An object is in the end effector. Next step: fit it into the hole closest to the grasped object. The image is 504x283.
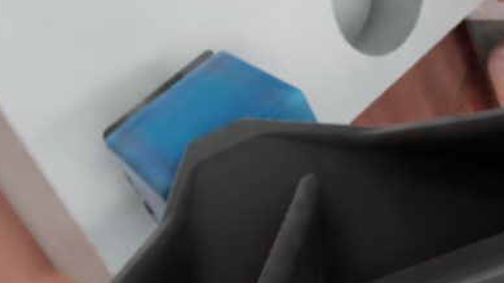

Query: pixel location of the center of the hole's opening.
x=191, y=149
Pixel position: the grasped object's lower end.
x=197, y=147
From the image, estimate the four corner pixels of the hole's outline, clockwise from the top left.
x=100, y=133, x=210, y=46, x=270, y=162, x=172, y=250
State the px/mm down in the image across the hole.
4.6
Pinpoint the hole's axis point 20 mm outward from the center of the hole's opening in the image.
x=246, y=162
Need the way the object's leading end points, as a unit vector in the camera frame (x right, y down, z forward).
[-0.47, -0.37, 0.80]
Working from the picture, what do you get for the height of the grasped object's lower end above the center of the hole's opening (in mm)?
5.9 mm
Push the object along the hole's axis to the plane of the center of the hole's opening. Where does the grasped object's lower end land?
x=182, y=144
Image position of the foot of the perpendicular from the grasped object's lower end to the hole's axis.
x=206, y=152
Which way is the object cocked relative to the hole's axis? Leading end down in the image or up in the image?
up
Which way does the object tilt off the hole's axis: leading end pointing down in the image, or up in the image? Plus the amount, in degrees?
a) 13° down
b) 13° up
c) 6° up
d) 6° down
b
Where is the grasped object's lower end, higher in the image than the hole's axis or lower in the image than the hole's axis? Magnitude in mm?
higher, 0.6 mm
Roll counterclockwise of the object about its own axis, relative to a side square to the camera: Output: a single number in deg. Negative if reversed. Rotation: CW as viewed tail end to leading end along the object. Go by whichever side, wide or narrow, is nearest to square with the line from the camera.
-17
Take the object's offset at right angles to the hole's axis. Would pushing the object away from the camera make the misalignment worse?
No
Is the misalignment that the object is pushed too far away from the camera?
No
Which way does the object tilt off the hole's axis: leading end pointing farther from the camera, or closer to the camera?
farther
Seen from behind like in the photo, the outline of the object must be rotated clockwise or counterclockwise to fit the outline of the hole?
clockwise
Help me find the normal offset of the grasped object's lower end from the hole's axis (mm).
2.7 mm
